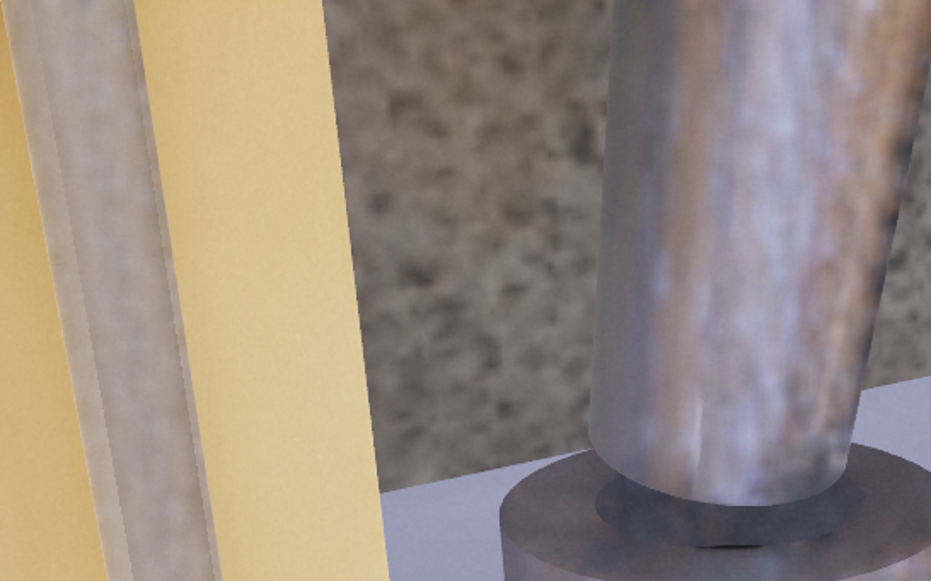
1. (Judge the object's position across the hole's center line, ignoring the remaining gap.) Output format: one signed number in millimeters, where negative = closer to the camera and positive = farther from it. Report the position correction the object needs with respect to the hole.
-2.2
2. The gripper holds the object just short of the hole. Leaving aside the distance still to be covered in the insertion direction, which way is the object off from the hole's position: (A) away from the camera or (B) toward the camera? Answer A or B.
A
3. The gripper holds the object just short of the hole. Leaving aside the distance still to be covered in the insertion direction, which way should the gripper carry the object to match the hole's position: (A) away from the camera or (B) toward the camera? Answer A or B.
B
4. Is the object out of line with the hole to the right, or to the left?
left
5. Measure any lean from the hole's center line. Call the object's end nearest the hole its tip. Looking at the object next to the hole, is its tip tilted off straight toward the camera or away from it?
Its tip is tilted off away from the camera.
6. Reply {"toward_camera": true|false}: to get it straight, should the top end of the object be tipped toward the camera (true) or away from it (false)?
{"toward_camera": false}
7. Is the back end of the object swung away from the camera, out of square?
No
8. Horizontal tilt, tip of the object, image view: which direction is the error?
Left
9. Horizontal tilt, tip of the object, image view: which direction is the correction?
Right
